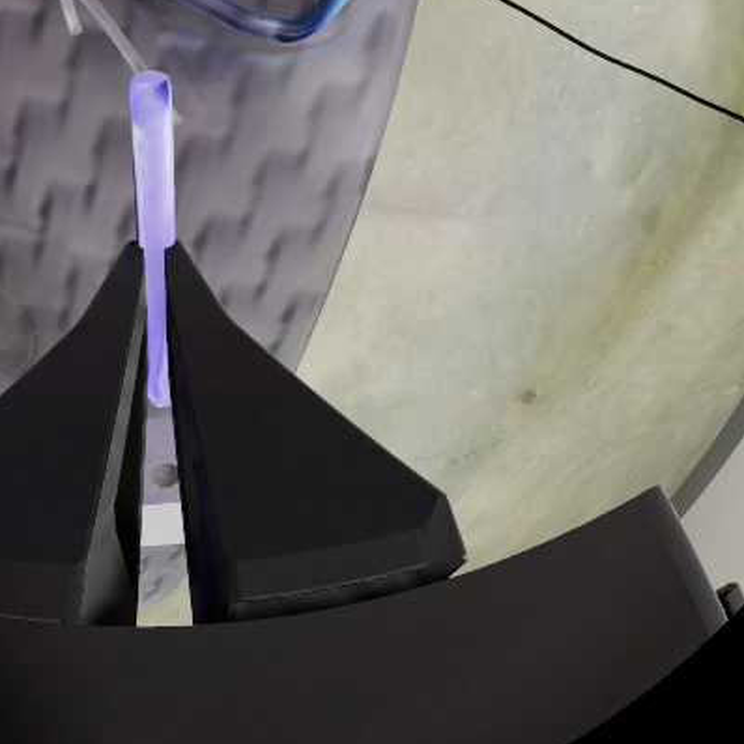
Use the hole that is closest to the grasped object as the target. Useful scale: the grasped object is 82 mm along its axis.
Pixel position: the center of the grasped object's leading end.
x=162, y=399
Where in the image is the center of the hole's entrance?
x=165, y=475
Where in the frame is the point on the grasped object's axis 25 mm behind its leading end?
x=159, y=329
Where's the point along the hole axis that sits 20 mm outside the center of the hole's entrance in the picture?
x=165, y=442
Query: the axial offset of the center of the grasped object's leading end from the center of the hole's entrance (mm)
30.2 mm
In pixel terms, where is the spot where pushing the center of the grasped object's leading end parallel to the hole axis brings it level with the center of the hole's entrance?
x=163, y=455
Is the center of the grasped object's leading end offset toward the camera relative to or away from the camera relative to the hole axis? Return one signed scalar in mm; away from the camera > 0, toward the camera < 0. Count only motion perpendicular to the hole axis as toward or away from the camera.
6.5
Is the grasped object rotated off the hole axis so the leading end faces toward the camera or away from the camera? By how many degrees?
Toward, 4°
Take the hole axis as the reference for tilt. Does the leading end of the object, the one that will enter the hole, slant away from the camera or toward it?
toward
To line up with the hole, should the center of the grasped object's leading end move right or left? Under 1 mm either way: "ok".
ok
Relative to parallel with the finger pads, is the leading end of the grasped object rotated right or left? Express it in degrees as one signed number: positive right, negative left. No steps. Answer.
0
